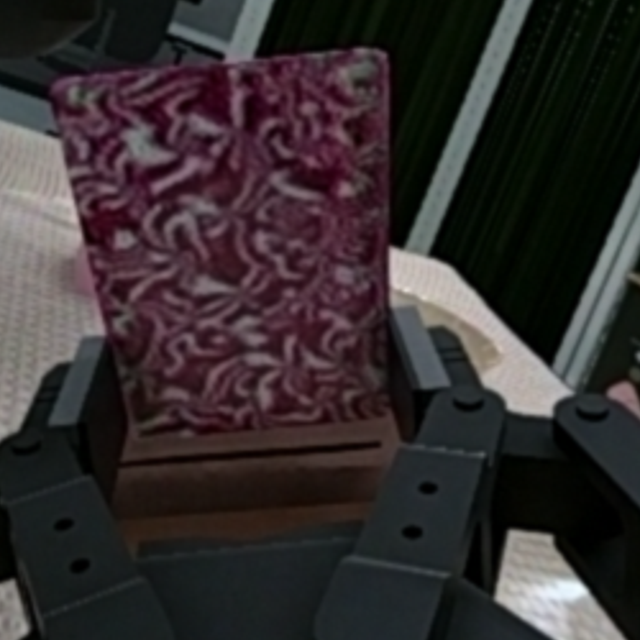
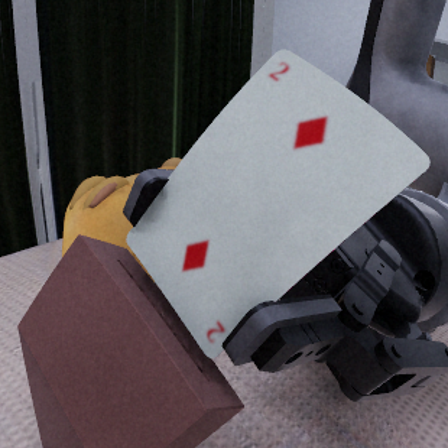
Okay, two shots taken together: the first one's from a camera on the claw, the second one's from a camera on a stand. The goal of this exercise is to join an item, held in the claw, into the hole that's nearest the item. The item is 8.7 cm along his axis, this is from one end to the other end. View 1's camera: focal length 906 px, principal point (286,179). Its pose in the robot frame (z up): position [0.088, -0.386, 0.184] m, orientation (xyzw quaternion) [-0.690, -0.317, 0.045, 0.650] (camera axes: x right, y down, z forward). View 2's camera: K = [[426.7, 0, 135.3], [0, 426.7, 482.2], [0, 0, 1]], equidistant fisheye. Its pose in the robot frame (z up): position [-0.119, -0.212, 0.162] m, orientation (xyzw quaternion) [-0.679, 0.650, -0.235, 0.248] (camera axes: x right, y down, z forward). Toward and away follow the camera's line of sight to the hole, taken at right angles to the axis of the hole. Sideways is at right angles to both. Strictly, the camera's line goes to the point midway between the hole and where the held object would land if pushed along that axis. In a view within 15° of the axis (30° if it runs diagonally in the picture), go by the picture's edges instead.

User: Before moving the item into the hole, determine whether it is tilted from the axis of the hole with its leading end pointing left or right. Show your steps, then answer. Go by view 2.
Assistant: Leading end at (164,294)
50 mm back along its center line: (266,180)
If it were straight, that would be at (271,184)
The difference has a component of 5.8 px left
At about 3.53 px/mm, that's 5.8 / 3.53 = 1.6 mm
Its back end leans asin(1.6 / 50) = 2° that way, so its leading end points right
Answer: right
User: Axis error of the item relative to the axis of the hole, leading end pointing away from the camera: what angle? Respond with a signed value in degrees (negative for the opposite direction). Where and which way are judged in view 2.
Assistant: 8
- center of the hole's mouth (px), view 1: (250,454)
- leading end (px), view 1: (261,428)
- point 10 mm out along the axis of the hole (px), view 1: (248,427)
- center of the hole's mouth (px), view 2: (160,314)
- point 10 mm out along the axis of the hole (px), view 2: (179,293)
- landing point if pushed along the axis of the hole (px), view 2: (152,307)
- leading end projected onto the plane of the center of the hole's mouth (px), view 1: (262,445)
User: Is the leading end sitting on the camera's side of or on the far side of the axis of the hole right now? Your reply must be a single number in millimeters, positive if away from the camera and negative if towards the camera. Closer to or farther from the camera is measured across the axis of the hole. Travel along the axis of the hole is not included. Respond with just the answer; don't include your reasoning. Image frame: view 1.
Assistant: 1.9
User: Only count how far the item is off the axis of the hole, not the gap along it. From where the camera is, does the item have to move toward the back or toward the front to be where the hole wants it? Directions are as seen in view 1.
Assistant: front
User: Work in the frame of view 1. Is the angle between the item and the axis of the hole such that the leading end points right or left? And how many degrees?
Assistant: right, 2 degrees
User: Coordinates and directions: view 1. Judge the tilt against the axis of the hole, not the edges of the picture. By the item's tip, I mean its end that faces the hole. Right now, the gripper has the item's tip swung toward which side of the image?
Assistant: Right
